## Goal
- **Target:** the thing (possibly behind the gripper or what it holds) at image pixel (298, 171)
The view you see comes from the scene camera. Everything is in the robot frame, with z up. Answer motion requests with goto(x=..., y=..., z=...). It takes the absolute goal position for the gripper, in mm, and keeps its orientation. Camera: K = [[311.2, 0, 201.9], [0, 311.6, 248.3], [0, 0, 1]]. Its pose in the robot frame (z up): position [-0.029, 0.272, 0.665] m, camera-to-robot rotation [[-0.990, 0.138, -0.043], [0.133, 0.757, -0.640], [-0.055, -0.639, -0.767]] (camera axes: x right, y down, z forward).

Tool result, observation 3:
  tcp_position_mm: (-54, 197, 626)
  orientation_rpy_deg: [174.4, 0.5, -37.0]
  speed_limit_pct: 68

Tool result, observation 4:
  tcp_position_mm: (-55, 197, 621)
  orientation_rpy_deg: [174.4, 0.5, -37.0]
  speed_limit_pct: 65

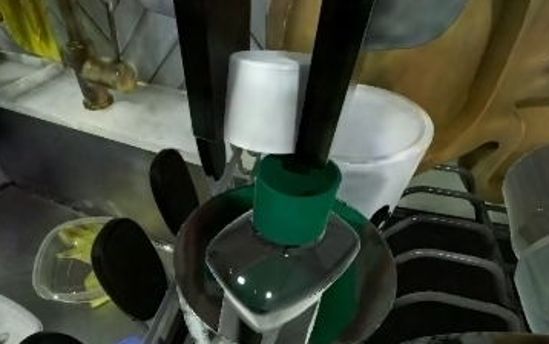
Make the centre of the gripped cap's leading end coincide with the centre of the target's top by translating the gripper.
goto(x=-59, y=209, z=618)
